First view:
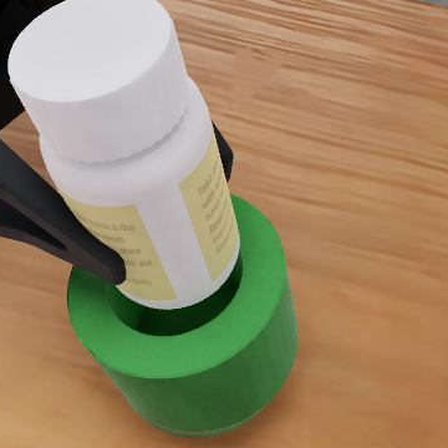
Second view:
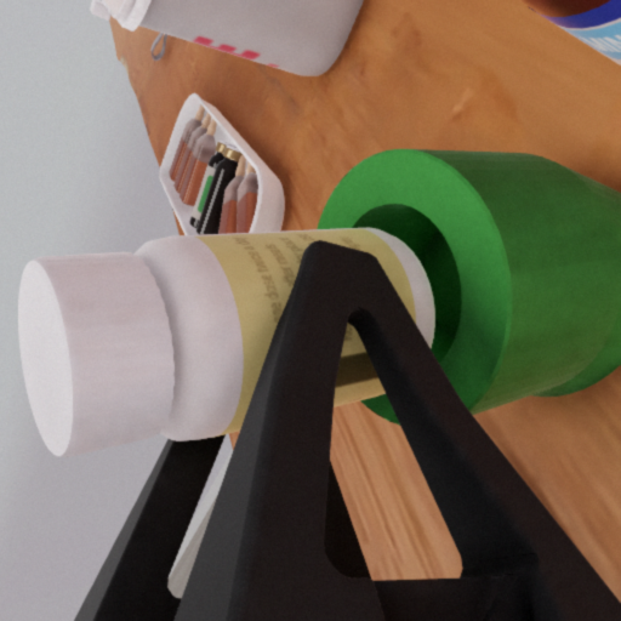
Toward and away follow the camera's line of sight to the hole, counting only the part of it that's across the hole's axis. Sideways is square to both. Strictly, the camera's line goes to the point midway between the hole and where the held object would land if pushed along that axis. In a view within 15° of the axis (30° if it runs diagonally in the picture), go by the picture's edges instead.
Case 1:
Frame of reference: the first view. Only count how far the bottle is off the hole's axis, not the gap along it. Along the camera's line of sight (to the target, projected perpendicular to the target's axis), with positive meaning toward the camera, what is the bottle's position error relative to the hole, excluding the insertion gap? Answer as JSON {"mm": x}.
{"mm": -4}

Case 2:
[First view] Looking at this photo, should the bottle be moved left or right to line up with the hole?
It should be moved left.

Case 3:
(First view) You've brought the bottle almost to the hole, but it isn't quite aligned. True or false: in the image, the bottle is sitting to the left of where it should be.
False

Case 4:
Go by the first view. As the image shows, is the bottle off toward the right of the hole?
Yes
